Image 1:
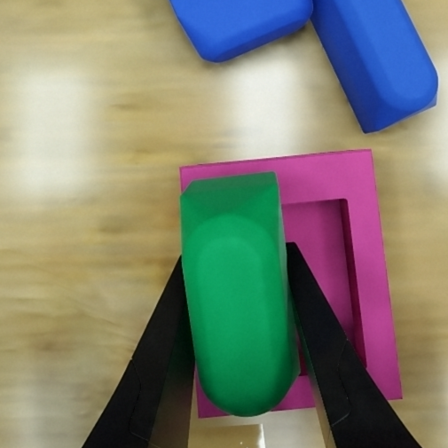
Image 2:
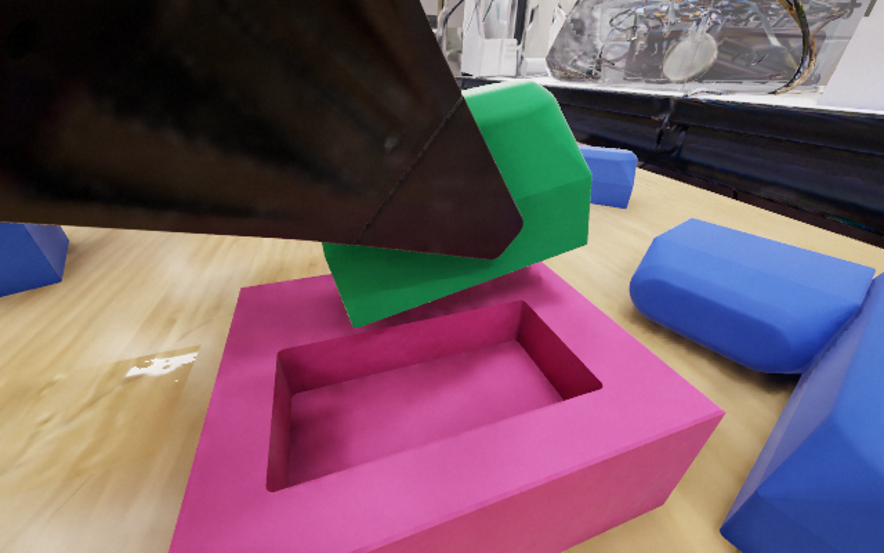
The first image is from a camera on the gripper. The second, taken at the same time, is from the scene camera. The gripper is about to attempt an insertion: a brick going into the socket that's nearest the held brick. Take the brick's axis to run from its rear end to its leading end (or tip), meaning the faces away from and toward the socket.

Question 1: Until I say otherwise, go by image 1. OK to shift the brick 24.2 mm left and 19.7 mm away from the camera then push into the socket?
Not yet. That move goes the wrong way. Swing the brick's rear end 3.9 degrees right and 9.5 degrees toward the camera, pivoting on its leading end. Move the brick 24.2 mm right and 19.7 mm away from the camera. Then slide it straight in.
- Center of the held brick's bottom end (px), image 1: (243, 259)
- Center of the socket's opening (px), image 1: (314, 286)
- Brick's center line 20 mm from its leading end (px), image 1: (240, 288)
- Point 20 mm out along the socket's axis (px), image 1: (324, 305)
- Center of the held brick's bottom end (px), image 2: (456, 257)
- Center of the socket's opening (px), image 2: (432, 367)
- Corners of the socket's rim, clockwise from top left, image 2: (277, 350), (523, 299), (606, 387), (264, 495)
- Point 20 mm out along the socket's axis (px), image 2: (432, 294)
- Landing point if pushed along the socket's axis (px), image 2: (455, 292)
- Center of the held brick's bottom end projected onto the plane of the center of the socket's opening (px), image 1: (244, 251)
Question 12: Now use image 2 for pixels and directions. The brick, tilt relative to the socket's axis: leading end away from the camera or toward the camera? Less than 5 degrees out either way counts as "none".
none
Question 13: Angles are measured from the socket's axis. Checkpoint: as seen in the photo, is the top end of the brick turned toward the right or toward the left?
left
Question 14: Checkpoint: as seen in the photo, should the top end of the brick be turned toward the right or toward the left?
right
